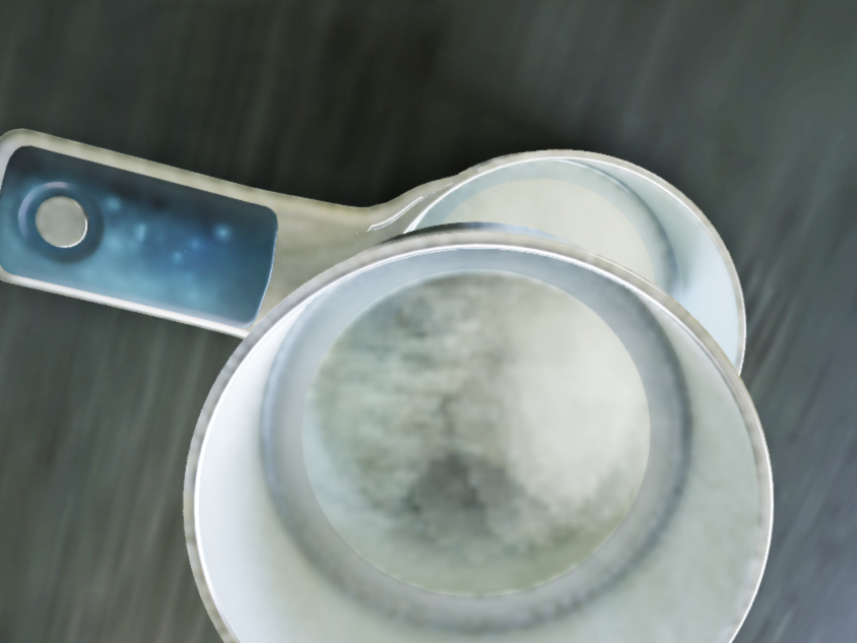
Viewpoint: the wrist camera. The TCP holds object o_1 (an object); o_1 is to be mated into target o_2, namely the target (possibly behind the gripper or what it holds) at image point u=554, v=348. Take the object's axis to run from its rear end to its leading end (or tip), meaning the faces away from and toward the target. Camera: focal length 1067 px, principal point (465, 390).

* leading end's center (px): (475, 438)
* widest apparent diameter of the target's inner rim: 373 px
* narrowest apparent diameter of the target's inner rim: 351 px
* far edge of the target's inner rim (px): (602, 509)
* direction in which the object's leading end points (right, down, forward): [0.00, -0.30, 0.95]
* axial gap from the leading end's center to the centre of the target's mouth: 68.1 mm
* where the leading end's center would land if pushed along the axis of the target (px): (452, 298)
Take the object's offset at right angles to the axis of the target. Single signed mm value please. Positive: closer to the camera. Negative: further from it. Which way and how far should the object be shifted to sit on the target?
-15.1
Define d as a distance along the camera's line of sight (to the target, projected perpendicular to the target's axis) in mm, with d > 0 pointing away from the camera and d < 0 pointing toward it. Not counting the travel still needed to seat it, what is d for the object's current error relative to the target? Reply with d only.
-15.1
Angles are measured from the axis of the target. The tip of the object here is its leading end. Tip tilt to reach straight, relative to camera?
3° toward the camera.
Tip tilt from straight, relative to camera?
3° away from the camera.
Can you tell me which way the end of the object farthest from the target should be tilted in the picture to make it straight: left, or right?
Right
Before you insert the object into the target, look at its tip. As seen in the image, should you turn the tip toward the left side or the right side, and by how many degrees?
The left side, 2 degrees
